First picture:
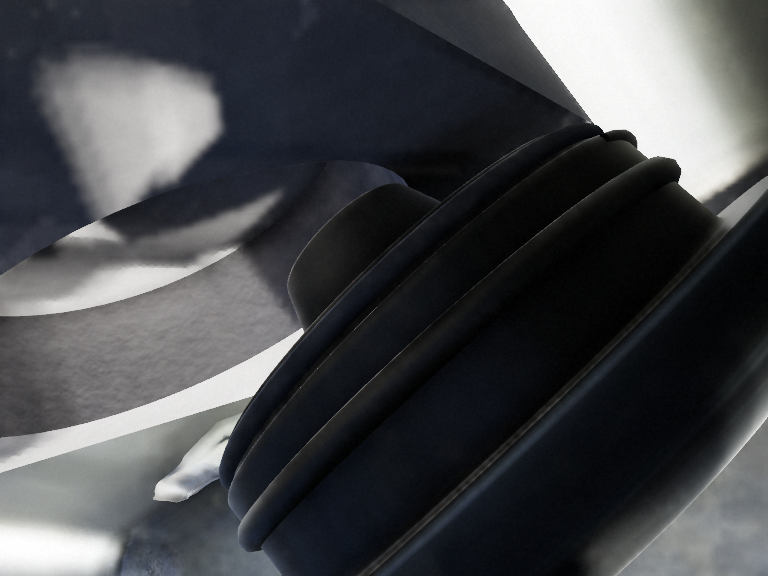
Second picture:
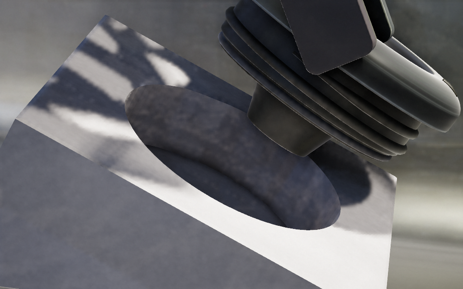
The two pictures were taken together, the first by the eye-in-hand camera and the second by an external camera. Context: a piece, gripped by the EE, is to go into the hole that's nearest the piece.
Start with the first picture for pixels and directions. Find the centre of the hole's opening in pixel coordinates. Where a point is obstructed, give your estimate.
[202, 314]

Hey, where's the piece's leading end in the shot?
[348, 241]

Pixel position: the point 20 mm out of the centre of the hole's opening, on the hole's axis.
[256, 425]

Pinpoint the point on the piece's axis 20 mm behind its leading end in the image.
[437, 335]

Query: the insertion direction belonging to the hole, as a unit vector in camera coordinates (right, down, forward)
[-0.49, -0.84, 0.25]

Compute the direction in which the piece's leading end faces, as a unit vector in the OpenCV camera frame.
[-0.67, -0.70, 0.24]

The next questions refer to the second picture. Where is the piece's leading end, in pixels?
[275, 135]

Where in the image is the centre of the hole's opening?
[234, 153]

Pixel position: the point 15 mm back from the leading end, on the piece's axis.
[301, 100]

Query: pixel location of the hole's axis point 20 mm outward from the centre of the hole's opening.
[264, 103]

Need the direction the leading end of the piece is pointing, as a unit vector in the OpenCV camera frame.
[-0.58, 0.79, 0.18]

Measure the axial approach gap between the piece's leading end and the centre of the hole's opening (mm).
3.1

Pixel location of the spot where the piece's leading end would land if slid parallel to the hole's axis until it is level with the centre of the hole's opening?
[271, 143]

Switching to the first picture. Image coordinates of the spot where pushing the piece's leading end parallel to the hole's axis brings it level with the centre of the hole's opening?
[338, 225]

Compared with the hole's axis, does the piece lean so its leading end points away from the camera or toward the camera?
away

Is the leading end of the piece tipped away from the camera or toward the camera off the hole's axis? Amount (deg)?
2° away

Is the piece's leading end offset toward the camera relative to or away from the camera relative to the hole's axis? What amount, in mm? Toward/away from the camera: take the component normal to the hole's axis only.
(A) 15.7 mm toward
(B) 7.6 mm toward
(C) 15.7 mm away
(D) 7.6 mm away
B

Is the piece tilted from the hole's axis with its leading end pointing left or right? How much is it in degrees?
12° left
